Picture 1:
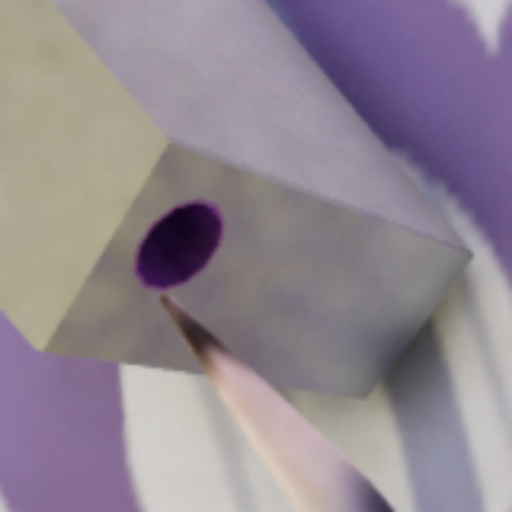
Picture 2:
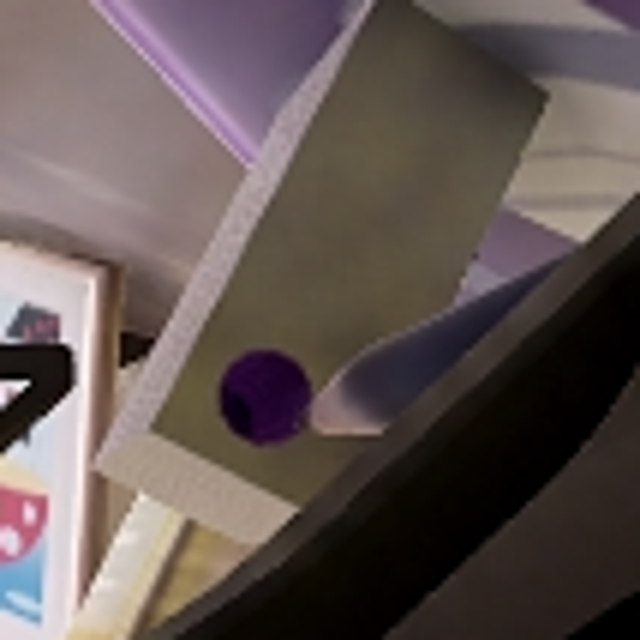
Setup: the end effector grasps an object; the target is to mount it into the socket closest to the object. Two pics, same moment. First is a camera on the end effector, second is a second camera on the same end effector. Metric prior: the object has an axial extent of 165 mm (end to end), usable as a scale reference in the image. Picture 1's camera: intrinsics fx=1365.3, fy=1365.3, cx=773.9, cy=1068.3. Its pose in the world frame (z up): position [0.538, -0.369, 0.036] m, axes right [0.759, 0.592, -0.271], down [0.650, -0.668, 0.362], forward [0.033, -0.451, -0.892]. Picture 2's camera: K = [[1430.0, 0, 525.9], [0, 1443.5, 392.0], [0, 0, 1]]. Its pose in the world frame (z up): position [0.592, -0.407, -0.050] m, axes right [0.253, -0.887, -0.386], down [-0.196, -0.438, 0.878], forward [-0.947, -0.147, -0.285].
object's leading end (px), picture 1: (164, 297)
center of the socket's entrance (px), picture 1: (180, 246)
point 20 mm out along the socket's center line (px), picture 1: (342, 434)
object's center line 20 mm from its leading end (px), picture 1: (326, 490)
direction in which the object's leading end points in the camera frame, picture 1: [-0.64, -0.75, -0.16]
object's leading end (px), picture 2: (300, 424)
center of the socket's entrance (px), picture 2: (266, 397)
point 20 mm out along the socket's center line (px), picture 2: (322, 367)
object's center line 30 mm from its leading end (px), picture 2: (421, 374)
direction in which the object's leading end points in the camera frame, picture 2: [-0.44, 0.14, 0.88]
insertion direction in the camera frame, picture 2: [-0.39, 0.12, 0.91]
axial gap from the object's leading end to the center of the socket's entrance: 0.002 m
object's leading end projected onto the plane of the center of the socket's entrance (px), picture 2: (294, 426)
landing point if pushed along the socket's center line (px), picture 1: (148, 279)
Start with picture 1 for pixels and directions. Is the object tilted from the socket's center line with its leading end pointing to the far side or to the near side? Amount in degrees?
near side, 3°
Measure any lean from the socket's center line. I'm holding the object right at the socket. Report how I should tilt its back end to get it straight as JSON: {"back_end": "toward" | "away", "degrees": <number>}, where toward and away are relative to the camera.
{"back_end": "toward", "degrees": 3}
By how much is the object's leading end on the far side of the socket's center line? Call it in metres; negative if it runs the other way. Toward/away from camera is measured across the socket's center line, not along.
0.000
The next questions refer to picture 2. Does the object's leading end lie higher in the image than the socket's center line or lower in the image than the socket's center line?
lower
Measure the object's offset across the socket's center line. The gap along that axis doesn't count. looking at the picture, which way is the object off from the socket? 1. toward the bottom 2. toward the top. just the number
1
